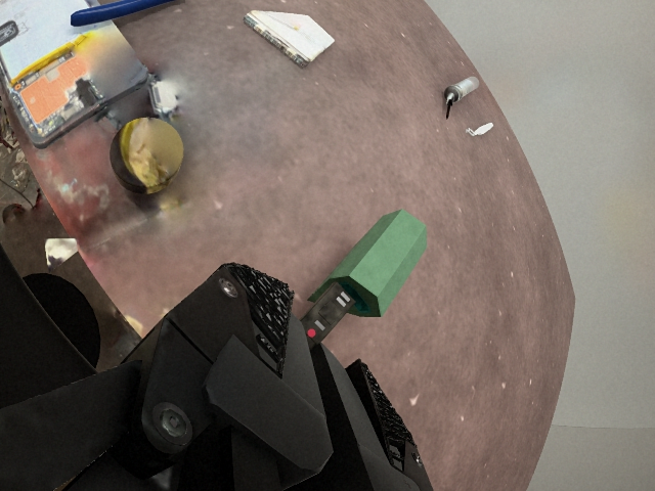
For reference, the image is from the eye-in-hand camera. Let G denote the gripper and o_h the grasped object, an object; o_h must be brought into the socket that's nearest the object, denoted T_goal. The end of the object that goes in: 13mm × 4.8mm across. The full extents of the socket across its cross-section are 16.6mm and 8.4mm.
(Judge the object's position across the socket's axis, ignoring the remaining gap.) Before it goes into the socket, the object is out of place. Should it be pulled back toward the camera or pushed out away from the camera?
Pushed out

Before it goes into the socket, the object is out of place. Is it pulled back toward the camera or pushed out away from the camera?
Pulled back

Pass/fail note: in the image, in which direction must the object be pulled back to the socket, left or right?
Right

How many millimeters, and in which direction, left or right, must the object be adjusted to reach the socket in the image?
5.2 mm, right

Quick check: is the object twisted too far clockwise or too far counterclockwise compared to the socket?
counterclockwise

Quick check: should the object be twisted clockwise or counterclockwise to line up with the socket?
clockwise

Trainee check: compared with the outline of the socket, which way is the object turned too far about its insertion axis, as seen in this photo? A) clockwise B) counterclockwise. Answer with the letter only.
B

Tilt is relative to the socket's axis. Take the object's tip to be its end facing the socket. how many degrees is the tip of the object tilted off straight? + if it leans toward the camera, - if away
+7°

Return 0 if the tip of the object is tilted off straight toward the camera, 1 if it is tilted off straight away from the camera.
0

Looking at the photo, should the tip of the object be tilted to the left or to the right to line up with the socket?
To the left.

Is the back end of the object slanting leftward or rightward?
It slants leftward.
